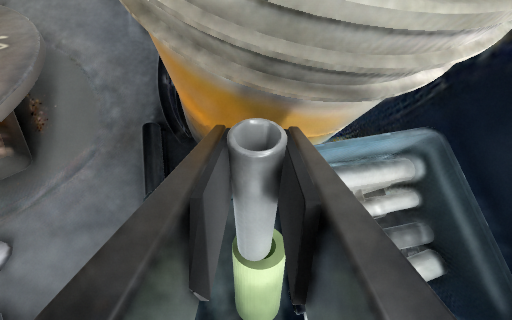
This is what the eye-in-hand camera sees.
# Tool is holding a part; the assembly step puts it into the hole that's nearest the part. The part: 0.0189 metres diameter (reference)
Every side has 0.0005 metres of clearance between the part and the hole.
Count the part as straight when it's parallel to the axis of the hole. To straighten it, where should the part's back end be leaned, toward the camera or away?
It should be leaned away from the camera.
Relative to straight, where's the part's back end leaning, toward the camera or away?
It's leaning toward the camera.
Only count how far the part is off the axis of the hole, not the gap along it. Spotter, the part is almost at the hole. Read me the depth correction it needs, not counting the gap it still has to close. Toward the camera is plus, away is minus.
-4.0 mm
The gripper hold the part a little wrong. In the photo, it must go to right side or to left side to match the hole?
Right side
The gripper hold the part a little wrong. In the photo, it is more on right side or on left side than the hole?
Left side
